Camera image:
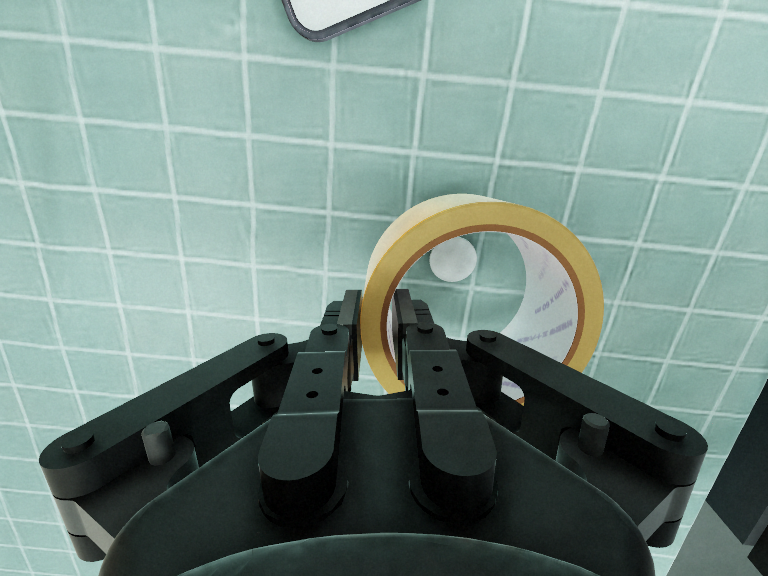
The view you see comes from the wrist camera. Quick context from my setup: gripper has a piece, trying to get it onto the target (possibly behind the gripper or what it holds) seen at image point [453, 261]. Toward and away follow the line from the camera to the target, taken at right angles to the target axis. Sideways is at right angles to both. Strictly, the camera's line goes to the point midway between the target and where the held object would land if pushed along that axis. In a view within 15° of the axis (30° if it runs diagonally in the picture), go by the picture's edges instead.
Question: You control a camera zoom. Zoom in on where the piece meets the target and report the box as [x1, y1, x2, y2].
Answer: [340, 150, 590, 400]
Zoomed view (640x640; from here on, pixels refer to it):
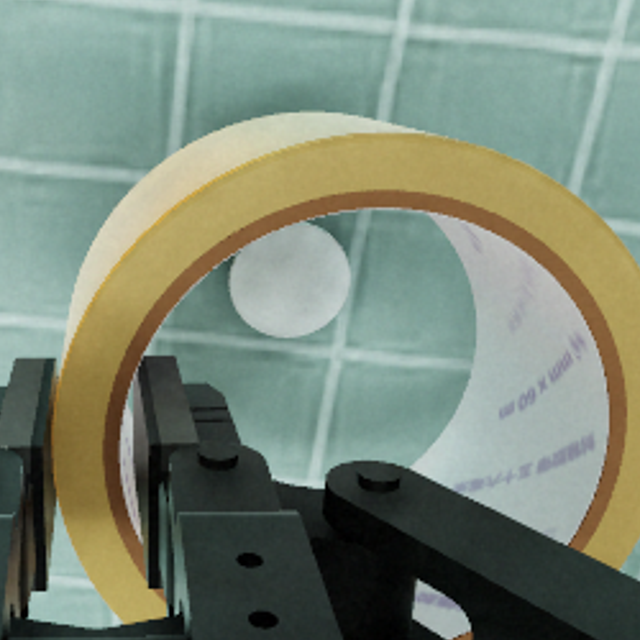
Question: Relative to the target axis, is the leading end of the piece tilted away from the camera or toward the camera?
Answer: away
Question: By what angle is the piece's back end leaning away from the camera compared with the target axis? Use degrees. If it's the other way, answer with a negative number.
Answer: -4
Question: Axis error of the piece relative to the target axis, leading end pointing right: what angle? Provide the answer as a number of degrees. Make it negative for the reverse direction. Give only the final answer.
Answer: -4
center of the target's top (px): (291, 284)
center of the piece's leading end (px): (296, 348)
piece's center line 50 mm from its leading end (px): (356, 441)
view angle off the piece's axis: 20 degrees
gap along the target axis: 34 mm
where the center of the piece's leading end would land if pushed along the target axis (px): (275, 294)
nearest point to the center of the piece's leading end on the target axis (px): (315, 336)
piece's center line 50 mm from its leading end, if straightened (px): (343, 467)
